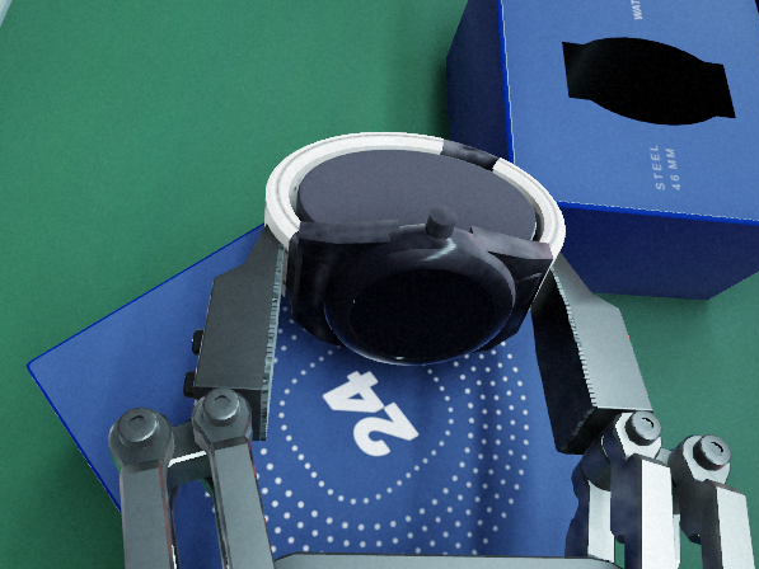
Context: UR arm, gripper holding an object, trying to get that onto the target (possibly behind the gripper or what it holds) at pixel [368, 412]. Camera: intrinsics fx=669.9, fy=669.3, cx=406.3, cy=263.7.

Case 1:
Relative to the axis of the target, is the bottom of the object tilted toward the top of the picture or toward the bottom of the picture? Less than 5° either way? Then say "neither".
Down
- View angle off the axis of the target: 13.3°

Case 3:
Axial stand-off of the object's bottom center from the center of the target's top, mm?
Can't tell exactly from nearly end-on: probably 12 to 31 mm. A look from the side would help.

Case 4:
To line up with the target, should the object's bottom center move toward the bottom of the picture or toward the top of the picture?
Down

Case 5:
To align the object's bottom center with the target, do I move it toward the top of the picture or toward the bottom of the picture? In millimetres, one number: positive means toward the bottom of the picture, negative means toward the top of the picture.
10.8
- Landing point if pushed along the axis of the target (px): [389, 373]
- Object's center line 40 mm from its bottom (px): [436, 245]
